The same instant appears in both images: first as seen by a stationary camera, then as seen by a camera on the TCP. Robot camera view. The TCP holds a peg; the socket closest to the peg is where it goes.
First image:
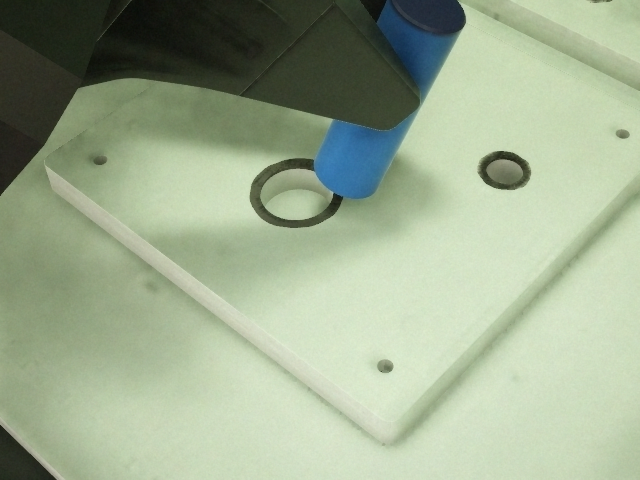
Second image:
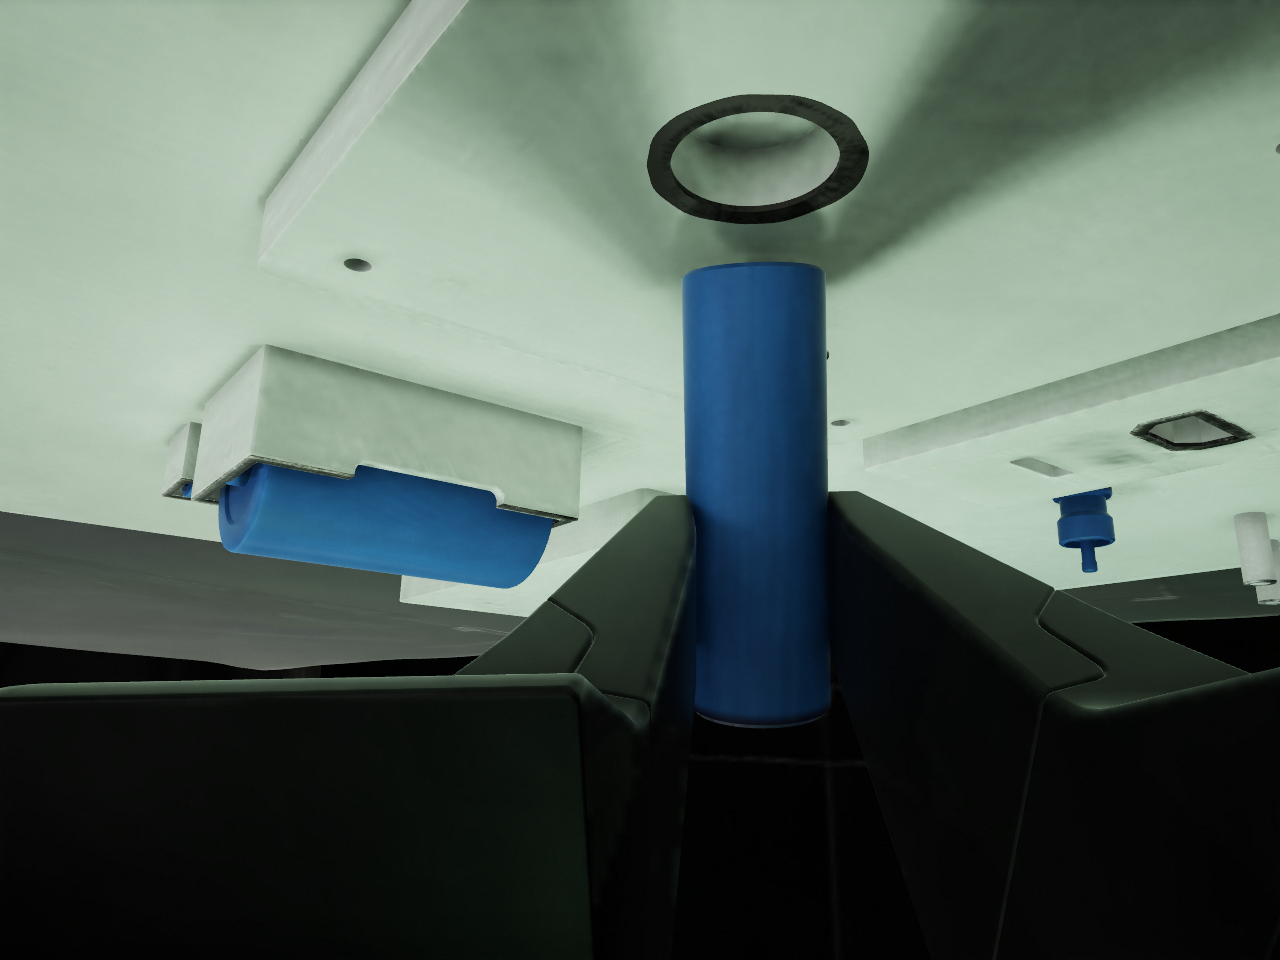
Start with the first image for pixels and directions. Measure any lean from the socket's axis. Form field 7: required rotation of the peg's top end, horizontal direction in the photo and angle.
Left, 19.7°
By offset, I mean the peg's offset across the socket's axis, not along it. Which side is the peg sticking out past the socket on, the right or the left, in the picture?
right
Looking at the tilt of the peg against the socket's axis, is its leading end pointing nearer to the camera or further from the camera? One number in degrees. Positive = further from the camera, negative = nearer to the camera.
-0.5
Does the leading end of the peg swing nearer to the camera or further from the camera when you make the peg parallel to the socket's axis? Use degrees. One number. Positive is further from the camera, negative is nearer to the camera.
+0.5
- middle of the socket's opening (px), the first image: x=296, y=192
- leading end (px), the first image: x=346, y=174
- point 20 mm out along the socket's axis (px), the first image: x=292, y=130
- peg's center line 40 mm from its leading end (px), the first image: x=411, y=41
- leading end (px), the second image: x=752, y=272
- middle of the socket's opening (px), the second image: x=754, y=166
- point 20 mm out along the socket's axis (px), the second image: x=756, y=347
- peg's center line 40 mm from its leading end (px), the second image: x=758, y=626
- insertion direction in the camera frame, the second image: [0.02, -0.96, 0.28]
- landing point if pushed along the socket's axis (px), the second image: x=752, y=226
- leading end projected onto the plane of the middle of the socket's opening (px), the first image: x=346, y=191
